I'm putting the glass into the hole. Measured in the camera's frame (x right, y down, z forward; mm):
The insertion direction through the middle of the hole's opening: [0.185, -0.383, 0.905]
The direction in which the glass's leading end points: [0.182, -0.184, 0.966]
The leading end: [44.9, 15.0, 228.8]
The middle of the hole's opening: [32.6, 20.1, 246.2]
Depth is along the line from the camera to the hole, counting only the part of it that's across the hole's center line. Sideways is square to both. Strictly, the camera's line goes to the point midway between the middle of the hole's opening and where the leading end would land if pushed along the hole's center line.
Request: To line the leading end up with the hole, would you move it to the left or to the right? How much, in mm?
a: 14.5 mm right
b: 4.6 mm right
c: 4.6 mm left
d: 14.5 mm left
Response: d

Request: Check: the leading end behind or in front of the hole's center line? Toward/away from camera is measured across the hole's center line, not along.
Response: in front

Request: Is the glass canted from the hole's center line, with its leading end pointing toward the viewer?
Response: no
